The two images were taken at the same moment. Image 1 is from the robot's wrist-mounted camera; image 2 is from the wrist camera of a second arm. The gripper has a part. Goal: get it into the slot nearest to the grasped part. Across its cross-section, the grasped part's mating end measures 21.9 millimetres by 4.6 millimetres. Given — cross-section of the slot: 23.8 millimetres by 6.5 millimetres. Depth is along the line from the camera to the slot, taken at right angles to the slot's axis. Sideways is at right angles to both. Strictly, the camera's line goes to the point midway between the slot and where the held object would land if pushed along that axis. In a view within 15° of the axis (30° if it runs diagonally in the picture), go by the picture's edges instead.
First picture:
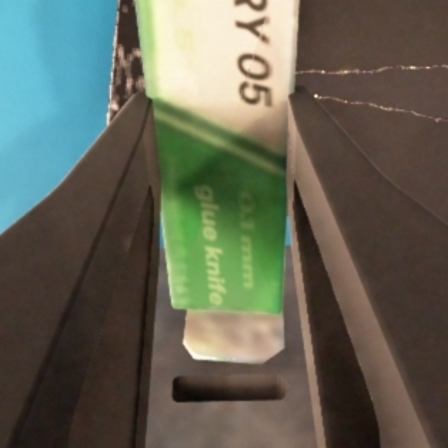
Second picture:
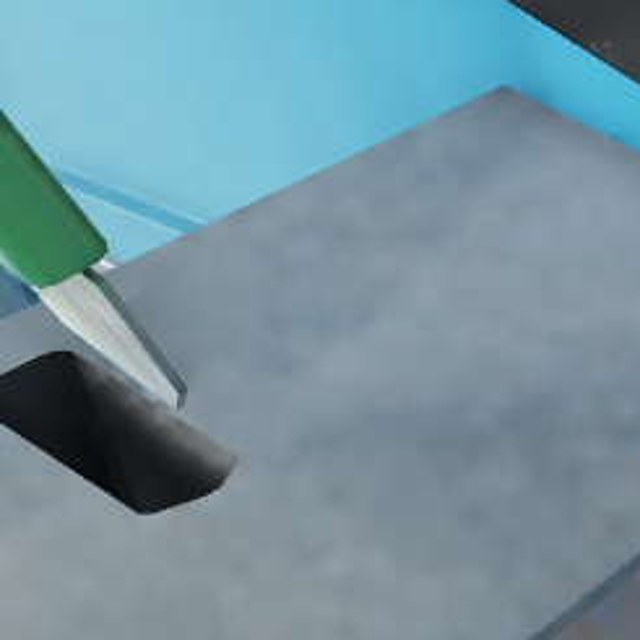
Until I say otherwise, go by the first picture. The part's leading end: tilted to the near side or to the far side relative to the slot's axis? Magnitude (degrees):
far side, 9.4°

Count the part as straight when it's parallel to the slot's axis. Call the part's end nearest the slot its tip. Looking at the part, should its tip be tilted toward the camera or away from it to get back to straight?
toward

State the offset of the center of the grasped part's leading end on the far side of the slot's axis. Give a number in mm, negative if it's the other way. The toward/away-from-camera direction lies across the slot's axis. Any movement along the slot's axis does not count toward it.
+3

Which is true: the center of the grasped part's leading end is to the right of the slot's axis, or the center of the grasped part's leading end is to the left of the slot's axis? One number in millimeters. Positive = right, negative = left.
0

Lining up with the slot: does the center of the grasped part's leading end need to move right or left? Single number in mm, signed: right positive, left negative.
0

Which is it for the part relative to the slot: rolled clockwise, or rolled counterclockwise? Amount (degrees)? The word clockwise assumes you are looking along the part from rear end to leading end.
clockwise, 2.9°

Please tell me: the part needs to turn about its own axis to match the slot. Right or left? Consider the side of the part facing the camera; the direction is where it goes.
right

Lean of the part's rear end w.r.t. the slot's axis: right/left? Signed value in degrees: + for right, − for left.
-0.2
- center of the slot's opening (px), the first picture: (230, 387)
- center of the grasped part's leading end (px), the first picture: (230, 362)
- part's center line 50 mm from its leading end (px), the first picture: (228, 185)
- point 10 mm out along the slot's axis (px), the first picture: (230, 351)
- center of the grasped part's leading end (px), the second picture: (133, 373)
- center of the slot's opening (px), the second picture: (106, 431)
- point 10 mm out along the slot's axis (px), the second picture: (67, 339)
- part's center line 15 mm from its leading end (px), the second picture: (31, 249)
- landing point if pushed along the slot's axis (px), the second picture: (148, 410)
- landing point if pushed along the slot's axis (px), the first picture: (231, 377)

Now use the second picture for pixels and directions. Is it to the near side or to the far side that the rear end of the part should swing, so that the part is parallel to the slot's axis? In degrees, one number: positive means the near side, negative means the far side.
-2.4

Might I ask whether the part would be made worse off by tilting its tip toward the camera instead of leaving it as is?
No
